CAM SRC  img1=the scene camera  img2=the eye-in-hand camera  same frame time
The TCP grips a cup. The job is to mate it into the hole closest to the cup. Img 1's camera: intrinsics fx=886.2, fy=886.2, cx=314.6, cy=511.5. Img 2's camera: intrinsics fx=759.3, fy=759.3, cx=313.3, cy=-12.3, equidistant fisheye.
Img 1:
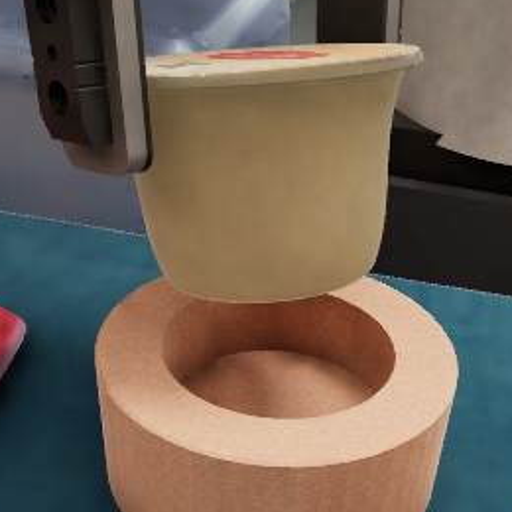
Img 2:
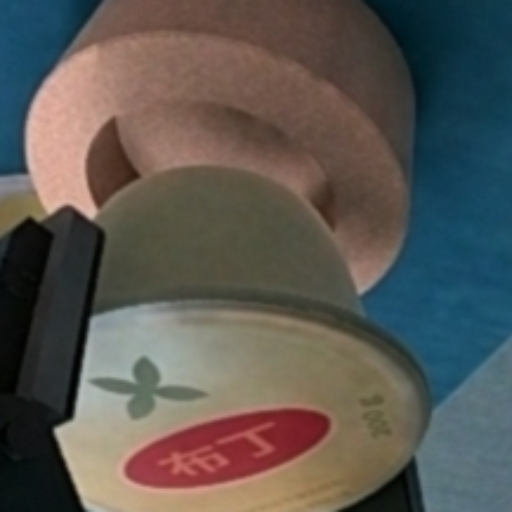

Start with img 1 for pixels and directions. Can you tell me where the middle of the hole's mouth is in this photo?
[279, 345]
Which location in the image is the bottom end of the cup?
[270, 272]
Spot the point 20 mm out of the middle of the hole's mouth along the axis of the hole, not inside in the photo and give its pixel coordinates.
[283, 279]
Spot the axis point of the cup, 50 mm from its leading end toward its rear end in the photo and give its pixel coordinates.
[253, 56]
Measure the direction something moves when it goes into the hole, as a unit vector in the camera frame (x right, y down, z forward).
[-0.08, 0.71, 0.70]
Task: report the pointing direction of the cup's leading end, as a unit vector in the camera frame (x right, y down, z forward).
[0.05, 0.86, 0.51]
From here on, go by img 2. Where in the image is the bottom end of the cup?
[208, 255]
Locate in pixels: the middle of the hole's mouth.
[207, 202]
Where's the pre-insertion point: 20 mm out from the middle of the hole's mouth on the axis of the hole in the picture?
[185, 263]
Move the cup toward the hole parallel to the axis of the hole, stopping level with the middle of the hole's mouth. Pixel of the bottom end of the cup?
[227, 198]
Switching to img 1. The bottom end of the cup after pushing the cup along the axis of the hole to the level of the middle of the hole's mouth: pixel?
[267, 334]
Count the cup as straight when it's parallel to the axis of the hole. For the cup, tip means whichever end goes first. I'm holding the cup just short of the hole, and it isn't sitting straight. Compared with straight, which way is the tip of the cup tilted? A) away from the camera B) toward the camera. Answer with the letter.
B
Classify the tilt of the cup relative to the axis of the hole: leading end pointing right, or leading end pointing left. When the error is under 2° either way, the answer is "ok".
Right
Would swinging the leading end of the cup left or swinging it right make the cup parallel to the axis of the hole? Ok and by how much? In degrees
Left, 7°
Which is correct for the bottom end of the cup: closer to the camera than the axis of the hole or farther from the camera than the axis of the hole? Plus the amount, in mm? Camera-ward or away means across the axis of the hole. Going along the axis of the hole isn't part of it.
Farther, 4.9 mm
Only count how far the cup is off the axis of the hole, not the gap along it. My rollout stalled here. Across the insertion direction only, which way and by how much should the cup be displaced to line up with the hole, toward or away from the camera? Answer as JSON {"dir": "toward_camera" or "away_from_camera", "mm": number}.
{"dir": "toward_camera", "mm": 4.9}
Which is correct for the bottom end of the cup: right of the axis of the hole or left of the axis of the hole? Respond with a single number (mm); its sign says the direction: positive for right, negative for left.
-3.4
